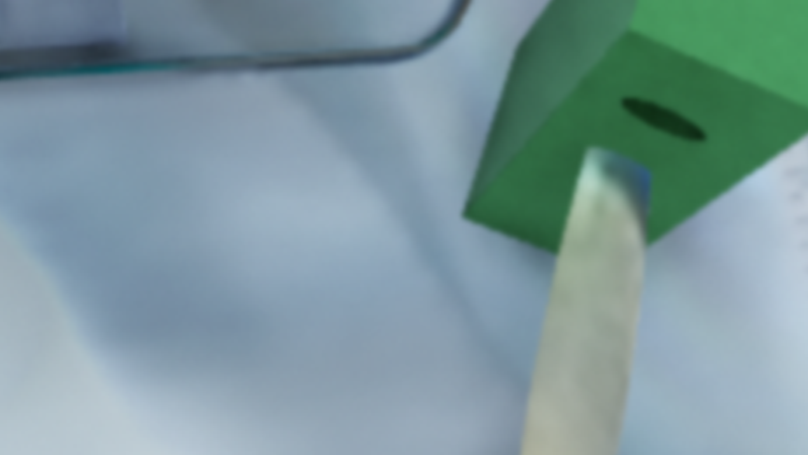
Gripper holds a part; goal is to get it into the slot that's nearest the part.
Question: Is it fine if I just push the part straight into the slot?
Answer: No. Swing the part's tail end 5 degrees to the left and 12 degrees further from the camera, pivoting on its leading end. Shift the part 4.1 mm to the right and 4.1 mm further from the camera. Then slide it straight in.
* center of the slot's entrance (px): (663, 119)
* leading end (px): (619, 163)
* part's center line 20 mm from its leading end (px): (597, 291)
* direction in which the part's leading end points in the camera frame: [0.15, -0.85, 0.50]
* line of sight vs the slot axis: 64 degrees
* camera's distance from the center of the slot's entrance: 19.6 cm
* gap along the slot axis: 10.1 mm
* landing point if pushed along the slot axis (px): (638, 98)
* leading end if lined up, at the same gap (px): (645, 184)
